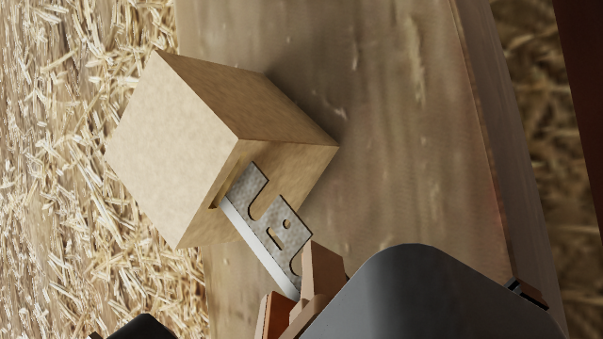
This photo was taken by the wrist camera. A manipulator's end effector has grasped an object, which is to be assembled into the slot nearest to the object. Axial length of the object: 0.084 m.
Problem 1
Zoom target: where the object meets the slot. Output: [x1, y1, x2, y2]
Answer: [150, 80, 350, 280]
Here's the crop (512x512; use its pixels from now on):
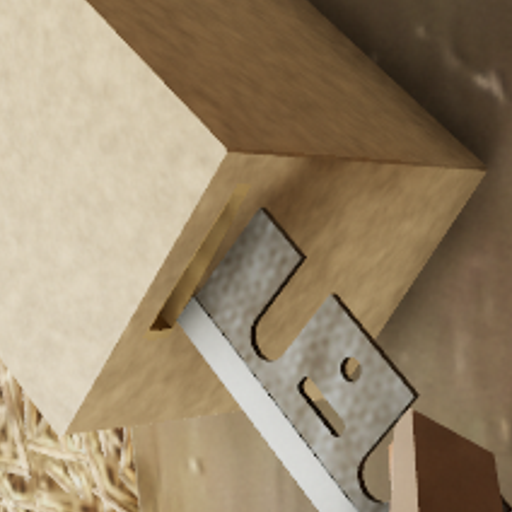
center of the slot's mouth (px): [199, 264]
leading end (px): [221, 265]
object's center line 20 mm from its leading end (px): [295, 359]
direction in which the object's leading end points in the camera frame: [-0.60, -0.69, 0.41]
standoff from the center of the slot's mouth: 0.0012 m
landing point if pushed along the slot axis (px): [216, 260]
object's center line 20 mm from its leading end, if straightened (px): [298, 351]
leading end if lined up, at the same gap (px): [203, 269]
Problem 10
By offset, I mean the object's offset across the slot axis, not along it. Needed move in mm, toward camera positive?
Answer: 2.5 mm
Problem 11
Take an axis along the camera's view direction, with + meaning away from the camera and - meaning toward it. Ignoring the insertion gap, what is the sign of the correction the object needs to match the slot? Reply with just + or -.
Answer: -
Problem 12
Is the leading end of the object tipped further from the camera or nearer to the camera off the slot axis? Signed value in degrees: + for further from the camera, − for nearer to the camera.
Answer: -4
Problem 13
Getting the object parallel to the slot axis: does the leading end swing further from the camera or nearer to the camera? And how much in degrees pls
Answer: 4° further
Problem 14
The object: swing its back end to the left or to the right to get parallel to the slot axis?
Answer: right
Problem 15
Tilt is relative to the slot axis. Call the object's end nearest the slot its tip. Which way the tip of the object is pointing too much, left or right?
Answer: It points too much to the right.
